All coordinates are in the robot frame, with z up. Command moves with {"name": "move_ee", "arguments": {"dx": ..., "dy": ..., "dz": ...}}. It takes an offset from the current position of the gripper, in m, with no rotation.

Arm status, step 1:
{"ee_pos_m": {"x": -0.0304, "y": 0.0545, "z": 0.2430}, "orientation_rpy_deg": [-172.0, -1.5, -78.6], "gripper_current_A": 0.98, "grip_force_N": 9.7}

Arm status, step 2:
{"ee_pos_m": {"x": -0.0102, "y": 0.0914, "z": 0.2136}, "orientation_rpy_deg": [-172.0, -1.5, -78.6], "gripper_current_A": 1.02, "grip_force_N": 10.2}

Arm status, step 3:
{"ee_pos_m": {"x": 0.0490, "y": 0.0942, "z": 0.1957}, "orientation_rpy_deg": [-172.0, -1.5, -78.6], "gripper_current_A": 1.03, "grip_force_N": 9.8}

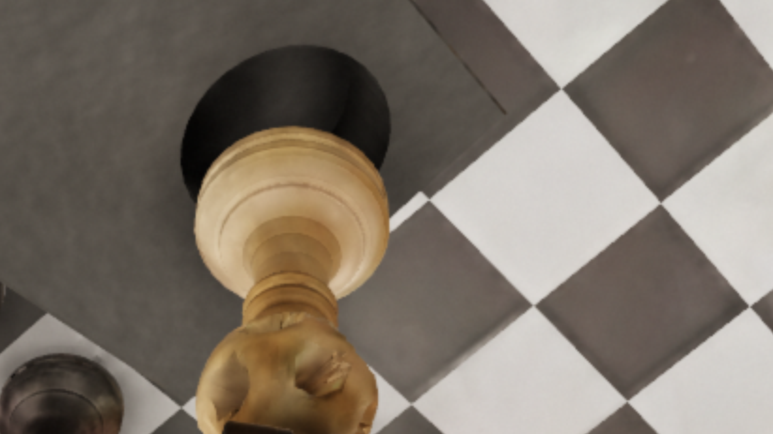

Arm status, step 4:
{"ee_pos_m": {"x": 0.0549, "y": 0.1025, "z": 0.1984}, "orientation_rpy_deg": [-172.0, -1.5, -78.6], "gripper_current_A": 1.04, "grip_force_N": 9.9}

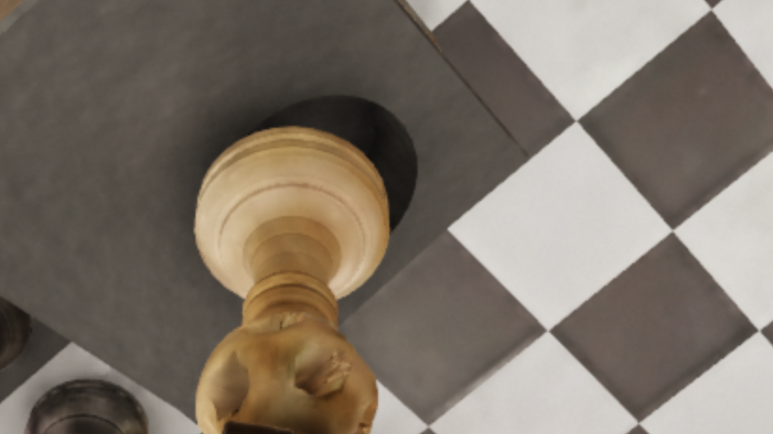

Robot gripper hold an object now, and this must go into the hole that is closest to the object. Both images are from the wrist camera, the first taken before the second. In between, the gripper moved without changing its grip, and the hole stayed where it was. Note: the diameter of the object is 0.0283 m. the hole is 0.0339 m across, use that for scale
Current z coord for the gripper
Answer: 0.1984 m

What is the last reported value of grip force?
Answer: 9.9 N
